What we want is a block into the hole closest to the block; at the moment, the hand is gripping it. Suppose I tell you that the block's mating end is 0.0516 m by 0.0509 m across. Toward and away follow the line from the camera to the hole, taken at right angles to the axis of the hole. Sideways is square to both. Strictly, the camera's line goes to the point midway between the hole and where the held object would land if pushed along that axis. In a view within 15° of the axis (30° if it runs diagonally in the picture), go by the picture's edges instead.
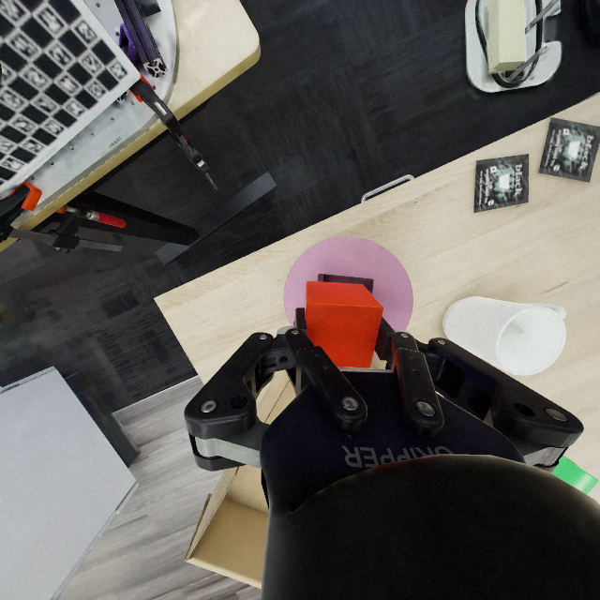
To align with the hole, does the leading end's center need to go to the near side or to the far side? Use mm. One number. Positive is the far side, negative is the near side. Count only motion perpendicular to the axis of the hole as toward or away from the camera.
-5.5
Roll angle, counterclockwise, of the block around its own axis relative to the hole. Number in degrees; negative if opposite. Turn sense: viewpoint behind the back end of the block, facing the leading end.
-0.9
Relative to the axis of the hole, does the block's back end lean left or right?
Right
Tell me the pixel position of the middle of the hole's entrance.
[342, 302]
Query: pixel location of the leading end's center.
[331, 308]
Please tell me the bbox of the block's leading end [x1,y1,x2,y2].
[302, 280, 363, 333]
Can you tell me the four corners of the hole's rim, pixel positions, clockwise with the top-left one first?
[317, 273], [374, 279], [366, 332], [313, 323]
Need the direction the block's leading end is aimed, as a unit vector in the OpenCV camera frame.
[0.03, -0.37, 0.93]
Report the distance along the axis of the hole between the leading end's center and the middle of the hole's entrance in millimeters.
Hard to tell from this far: roughly 0 to 22 mm. A closer look would settle it.
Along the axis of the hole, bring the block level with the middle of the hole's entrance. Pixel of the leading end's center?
[334, 304]
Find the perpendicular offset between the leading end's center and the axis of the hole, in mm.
7.9 mm
